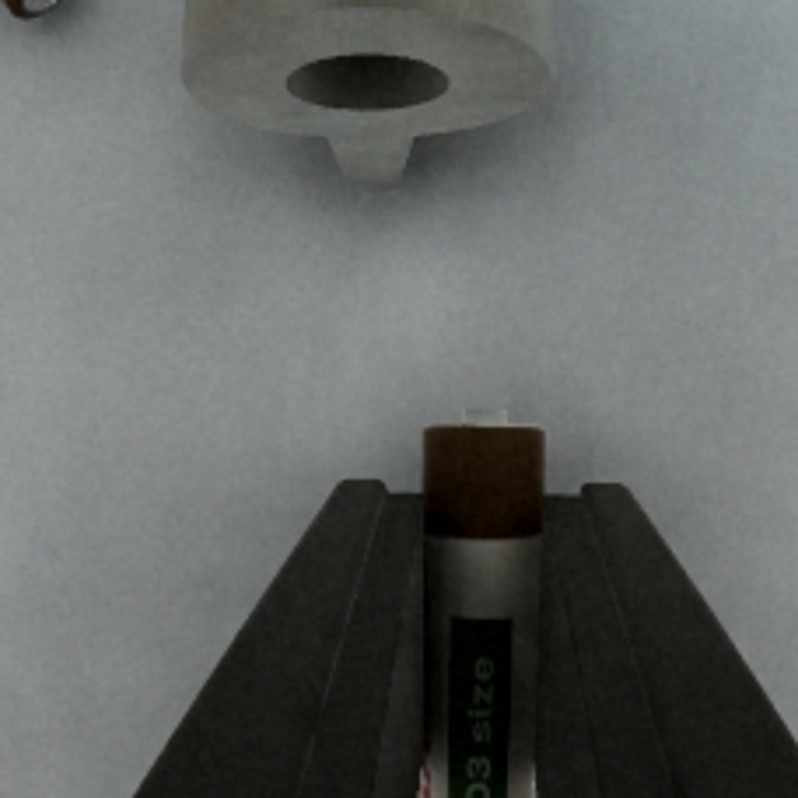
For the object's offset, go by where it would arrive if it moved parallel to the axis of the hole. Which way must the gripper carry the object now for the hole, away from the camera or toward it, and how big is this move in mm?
Toward the camera, 2.3 mm.
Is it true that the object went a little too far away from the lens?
Yes
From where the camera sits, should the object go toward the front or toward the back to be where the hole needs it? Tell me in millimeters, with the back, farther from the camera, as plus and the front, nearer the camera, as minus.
-2.3 mm
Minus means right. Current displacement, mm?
-9.3 mm
